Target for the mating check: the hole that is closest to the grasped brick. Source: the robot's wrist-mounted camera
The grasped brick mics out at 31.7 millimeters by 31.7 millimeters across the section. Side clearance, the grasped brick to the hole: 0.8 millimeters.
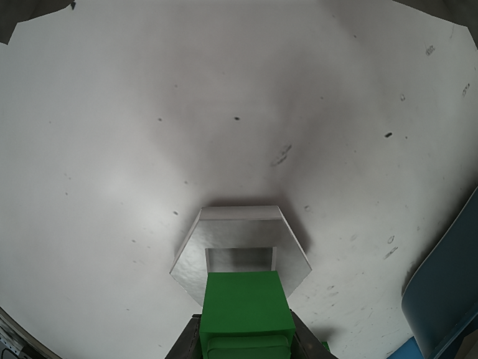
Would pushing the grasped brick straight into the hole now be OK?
No. Swing the grasped brick's rear end 7.5° away from the camera, pivoting on its leading end. Shift the grasped brick 8.4 mm toward the camera. Then push it straight in.
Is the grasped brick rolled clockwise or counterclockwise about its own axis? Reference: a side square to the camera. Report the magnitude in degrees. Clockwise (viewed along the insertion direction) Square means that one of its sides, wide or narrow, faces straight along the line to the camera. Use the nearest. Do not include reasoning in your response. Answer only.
clockwise, 3.0°
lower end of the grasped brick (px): [242, 298]
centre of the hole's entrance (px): [241, 275]
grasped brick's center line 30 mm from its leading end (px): [246, 344]
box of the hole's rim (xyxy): [204, 246, 277, 298]
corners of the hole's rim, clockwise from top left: [204, 248], [277, 246], [272, 296], [210, 298]
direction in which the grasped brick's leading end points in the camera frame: [-0.03, -0.18, 0.98]
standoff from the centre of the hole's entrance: 8.1 mm
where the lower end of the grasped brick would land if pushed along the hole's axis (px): [242, 287]
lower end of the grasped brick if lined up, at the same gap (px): [241, 286]
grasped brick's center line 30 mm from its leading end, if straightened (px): [245, 349]
